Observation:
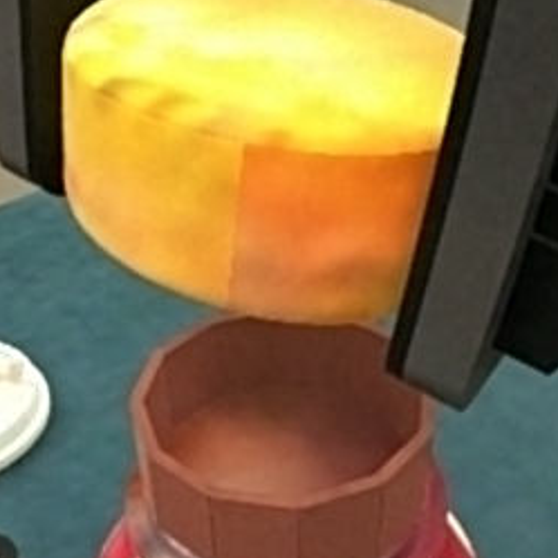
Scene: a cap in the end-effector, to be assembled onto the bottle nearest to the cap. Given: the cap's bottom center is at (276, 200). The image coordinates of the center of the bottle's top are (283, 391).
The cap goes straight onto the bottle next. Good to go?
Not yet. Swing the cap's top 9° left and 4° away from the camera, pivoting on its bottom. Then slide it straight on.
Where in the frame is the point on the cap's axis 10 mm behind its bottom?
(288, 104)
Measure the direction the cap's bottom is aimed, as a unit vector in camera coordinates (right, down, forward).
[-0.07, 0.84, 0.53]
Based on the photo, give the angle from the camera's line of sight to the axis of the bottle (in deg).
49
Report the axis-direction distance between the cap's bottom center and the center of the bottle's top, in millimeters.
23.1
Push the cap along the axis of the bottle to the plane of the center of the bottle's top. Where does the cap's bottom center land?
(284, 389)
